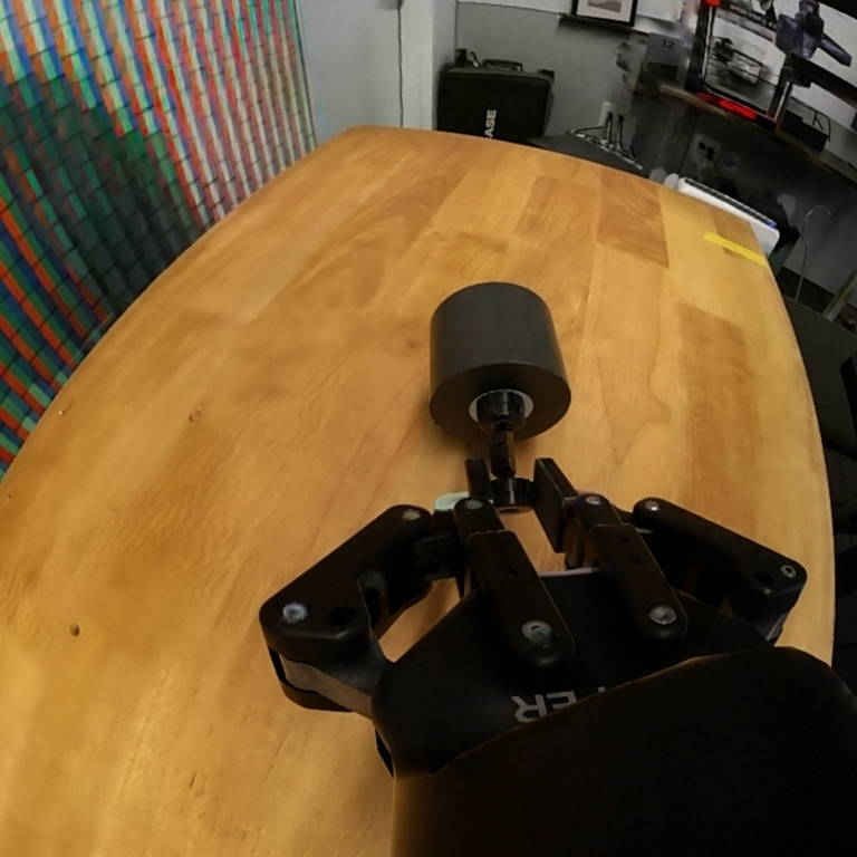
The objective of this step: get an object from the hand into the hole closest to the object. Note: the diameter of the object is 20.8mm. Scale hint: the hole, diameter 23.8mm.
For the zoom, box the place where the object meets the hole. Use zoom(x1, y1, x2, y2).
zoom(370, 360, 630, 620)
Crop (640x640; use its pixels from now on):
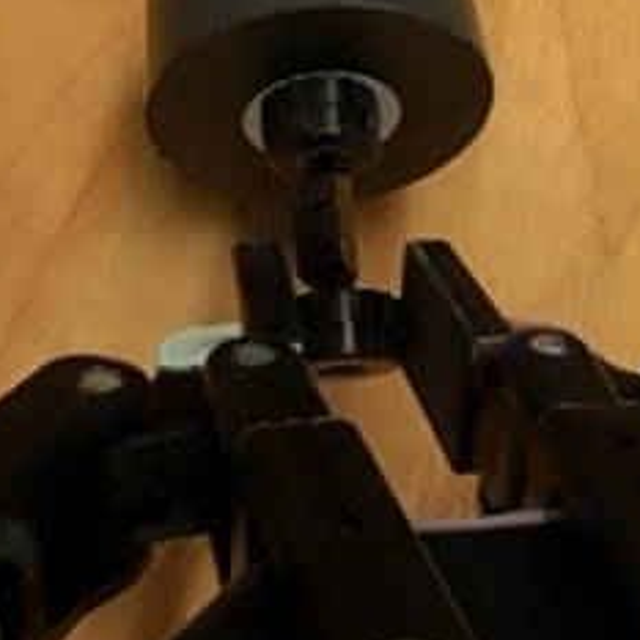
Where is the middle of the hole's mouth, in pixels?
[321, 119]
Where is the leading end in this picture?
[317, 100]
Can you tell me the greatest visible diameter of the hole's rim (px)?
128 px
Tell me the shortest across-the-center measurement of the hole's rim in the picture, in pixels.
72 px
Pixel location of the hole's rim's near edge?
[317, 81]
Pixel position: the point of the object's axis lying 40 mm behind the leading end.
[336, 319]
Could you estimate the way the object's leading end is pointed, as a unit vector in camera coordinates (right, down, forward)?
[-0.02, -0.92, 0.40]
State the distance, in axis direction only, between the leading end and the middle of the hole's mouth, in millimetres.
1.9 mm
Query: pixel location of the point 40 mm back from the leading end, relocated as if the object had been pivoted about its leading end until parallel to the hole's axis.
[339, 306]
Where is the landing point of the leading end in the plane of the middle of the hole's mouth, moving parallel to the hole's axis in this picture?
[316, 91]
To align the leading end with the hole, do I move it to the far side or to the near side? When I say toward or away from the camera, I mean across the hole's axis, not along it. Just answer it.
far side
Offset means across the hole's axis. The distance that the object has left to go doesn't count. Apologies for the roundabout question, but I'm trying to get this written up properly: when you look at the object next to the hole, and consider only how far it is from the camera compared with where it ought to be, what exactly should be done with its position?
Move it farther from the camera
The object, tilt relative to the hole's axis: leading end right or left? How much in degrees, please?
right, 1 degree
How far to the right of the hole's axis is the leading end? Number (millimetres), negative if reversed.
-0.3
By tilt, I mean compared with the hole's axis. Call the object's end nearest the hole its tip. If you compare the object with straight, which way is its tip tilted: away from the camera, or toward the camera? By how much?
Toward the camera, 9 degrees
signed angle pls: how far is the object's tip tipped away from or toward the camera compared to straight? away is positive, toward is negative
-9°
